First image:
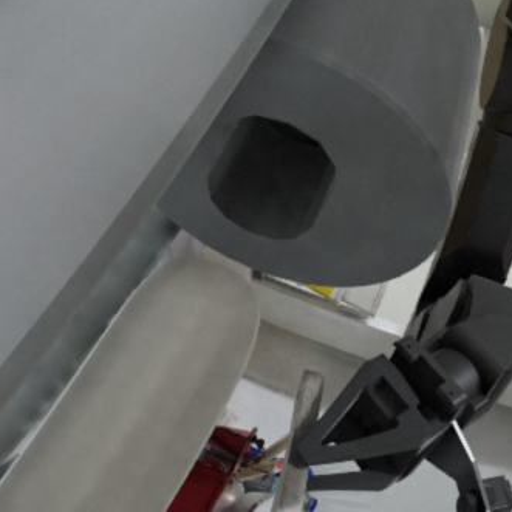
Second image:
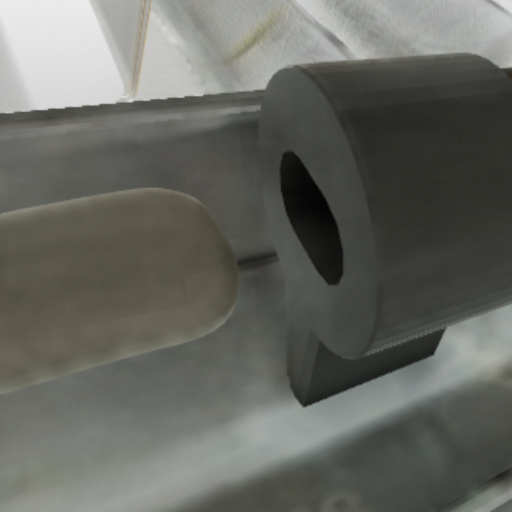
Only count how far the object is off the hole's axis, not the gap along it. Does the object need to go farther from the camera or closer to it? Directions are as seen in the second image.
Farther from the camera, by 2.0 mm.

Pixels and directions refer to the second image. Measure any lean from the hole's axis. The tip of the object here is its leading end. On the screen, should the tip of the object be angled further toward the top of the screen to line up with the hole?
No

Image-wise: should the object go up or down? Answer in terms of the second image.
Up
